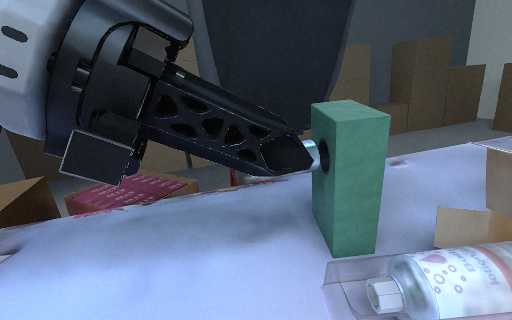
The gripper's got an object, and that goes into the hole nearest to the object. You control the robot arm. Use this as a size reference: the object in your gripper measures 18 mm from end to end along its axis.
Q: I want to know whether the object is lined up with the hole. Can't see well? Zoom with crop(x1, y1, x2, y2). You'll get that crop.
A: crop(260, 100, 360, 200)
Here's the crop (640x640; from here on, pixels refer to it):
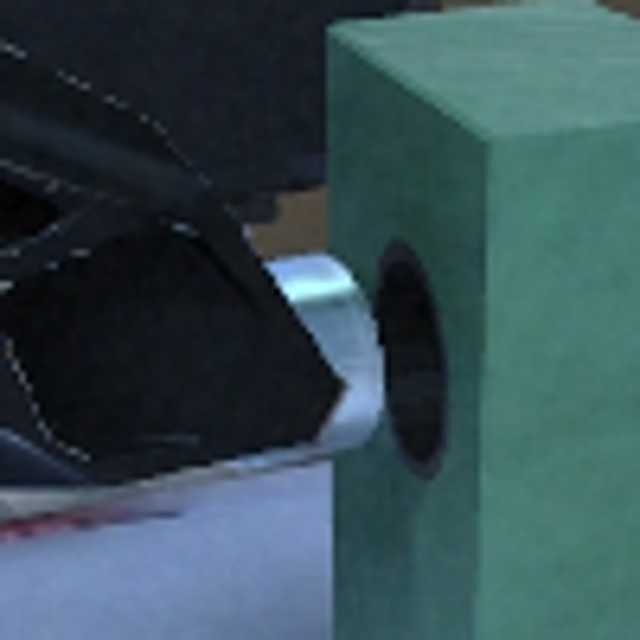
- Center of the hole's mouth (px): (408, 360)
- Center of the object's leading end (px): (333, 350)
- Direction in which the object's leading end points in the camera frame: [0.95, -0.19, 0.25]

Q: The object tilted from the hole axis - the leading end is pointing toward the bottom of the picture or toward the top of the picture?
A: Up

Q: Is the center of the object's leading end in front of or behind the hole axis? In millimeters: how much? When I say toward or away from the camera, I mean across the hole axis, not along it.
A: In front, 5.0 mm

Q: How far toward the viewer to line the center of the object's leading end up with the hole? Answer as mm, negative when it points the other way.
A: -5.0

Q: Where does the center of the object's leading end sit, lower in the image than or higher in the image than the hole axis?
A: Higher

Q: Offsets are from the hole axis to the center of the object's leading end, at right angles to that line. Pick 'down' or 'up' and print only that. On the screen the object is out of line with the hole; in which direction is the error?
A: up

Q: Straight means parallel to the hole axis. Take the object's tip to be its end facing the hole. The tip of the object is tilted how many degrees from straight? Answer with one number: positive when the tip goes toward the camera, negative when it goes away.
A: -13.7°

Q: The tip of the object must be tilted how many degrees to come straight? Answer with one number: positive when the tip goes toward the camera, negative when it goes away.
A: +13.7°
